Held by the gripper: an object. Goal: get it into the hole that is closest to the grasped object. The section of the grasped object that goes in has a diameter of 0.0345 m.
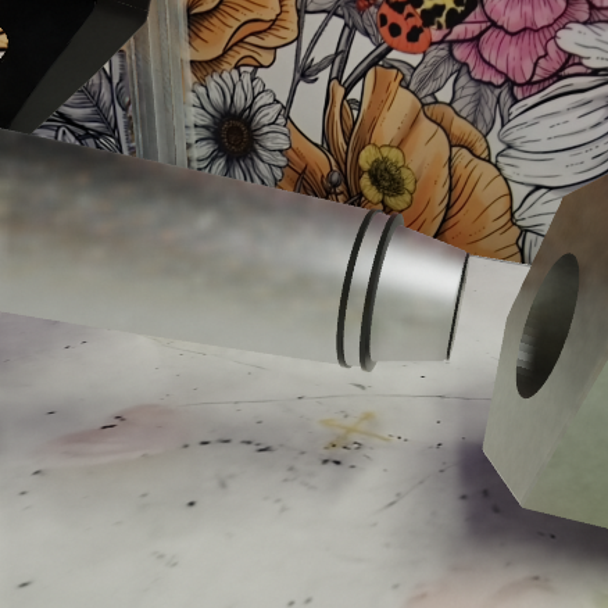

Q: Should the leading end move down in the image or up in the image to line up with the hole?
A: up

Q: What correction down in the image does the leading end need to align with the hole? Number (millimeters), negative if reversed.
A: -2.1

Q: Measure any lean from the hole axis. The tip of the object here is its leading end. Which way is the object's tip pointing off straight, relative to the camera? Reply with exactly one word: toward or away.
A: toward

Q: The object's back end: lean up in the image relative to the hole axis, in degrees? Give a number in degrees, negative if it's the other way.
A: -7

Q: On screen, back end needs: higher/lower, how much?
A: Higher, 7°

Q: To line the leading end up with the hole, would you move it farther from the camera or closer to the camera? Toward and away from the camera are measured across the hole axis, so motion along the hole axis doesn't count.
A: farther

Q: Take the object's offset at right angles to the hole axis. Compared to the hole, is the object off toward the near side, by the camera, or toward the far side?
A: Toward the near side, 3.3 mm.

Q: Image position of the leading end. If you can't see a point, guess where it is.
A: (460, 306)

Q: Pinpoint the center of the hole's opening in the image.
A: (545, 324)

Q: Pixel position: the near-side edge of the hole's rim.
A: (568, 331)

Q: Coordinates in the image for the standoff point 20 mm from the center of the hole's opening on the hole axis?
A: (463, 297)

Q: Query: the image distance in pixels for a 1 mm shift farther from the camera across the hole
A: 1.2

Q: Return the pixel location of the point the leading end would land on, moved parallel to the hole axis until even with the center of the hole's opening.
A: (546, 334)

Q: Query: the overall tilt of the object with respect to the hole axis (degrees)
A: 12°
